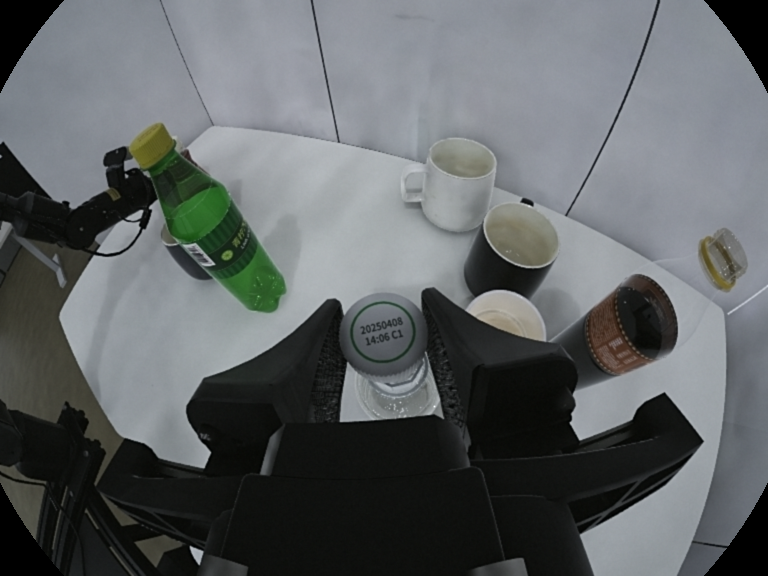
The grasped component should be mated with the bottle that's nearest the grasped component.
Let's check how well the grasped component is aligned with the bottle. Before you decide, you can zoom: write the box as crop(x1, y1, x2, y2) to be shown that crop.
crop(320, 270, 450, 400)
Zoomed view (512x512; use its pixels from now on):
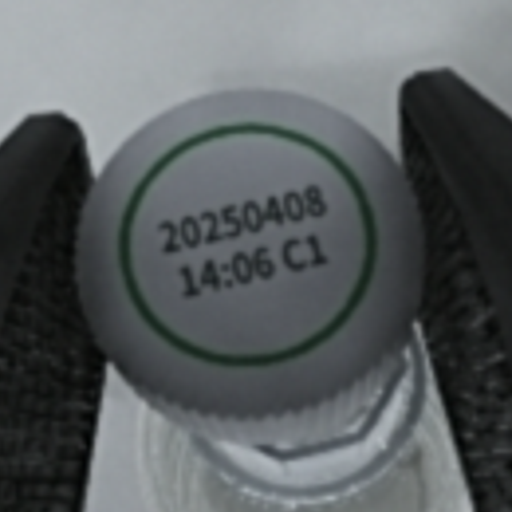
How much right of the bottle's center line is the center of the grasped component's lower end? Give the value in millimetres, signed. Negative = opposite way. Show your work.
Bottom at x=257, y=288, bottle at x=297, y=352
Gap along the axis ≈ 21.9 mm
Pushed straight on, it lands at x=269, y=343
Its miss has a component of 27.9 px left
Scale that way ≈ 8.76 px/mm
Offset = 27.9 / 8.76 = 3.2 mm
Answer: -3.2
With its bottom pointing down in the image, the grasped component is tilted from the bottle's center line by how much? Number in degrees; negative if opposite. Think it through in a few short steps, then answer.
Bottom at x=257, y=288
10 mm back along its center line: x=250, y=256
If it were straight, that would be at x=250, y=256
The difference has a component of 0.1 px down in the image
At about 10.64 px/mm, that's 0.1 / 10.64 = 0.0 mm
Its back end leans asin(0.0 / 10) = 0° that way
Answer: 0
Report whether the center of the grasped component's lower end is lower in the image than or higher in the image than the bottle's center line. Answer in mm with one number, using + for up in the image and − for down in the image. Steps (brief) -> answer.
Bottom at x=257, y=288, bottle at x=297, y=352
Gap along the axis ≈ 21.9 mm
Pushed straight on, it lands at x=269, y=343
Its miss has a component of 9.8 px up in the image
Scale that way ≈ 8.43 px/mm
Offset = 9.8 / 8.43 = 1.2 mm
Answer: 1.2
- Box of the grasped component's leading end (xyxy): [99, 141, 418, 447]
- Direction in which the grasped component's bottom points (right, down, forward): [0.07, 0.46, 0.89]
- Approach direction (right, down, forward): [0.07, 0.46, 0.89]
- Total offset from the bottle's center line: 3.4 mm
